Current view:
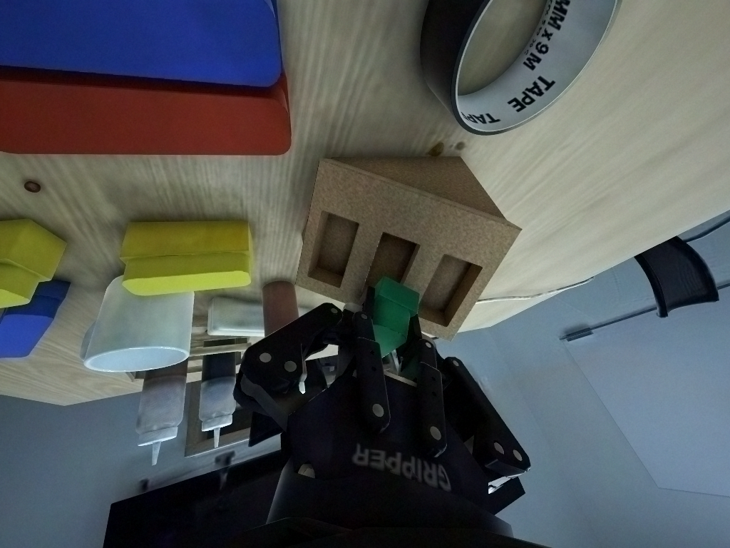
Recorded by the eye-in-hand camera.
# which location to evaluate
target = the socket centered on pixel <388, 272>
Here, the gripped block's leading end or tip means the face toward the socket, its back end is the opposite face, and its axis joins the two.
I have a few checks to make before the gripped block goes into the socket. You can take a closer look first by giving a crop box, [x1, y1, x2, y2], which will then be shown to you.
[310, 190, 500, 380]
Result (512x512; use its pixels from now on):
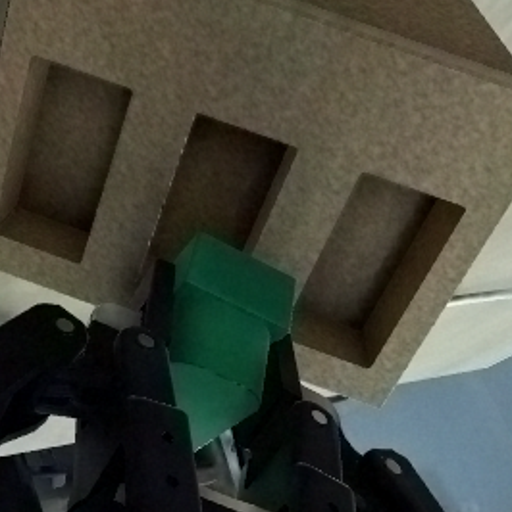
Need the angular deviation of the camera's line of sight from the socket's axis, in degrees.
24°
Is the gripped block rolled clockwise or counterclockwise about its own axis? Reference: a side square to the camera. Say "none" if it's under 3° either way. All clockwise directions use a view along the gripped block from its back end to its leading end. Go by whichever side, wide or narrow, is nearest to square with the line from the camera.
clockwise
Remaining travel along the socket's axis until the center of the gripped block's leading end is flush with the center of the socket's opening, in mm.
14.2 mm
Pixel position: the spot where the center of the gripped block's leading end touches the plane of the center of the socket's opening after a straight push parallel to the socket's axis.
(202, 284)
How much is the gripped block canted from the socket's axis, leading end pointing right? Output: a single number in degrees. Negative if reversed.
2
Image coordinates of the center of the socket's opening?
(210, 221)
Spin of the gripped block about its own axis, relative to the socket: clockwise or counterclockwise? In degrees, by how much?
clockwise, 11°
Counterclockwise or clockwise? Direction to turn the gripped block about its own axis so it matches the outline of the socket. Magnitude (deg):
counterclockwise, 11°
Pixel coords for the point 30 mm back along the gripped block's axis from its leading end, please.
(177, 390)
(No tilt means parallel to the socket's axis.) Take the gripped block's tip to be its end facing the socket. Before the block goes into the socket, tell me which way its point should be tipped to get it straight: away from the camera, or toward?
Away
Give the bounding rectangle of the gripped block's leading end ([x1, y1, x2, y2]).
[116, 229, 298, 366]
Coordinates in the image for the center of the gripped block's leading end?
(198, 306)
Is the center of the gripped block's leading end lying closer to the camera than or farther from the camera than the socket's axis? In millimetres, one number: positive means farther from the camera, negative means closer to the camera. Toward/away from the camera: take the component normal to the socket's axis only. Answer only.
23.1
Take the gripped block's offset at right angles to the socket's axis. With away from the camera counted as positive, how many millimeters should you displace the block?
-23.1 mm
